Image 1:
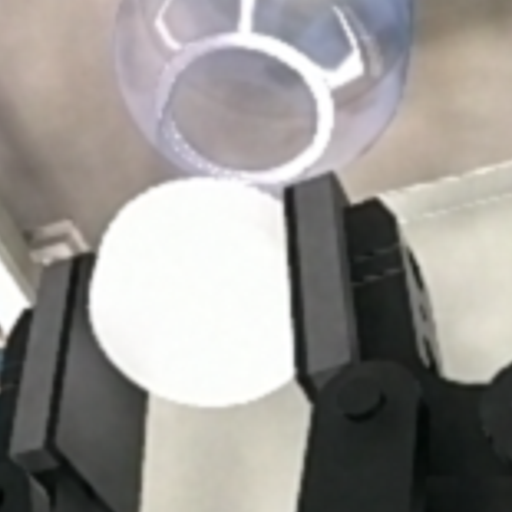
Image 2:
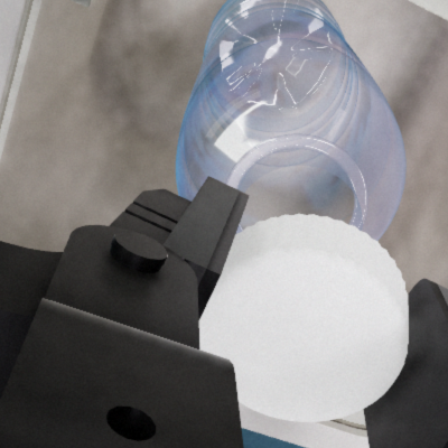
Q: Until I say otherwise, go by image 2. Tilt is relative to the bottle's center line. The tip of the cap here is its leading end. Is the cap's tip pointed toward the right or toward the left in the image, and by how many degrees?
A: Toward the right, 9°
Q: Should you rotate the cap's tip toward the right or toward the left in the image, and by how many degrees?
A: Toward the left, 9°
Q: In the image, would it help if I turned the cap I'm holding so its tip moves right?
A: No
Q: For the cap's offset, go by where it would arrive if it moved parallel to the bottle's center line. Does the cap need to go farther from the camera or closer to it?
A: Farther from the camera, by 1.8 mm.
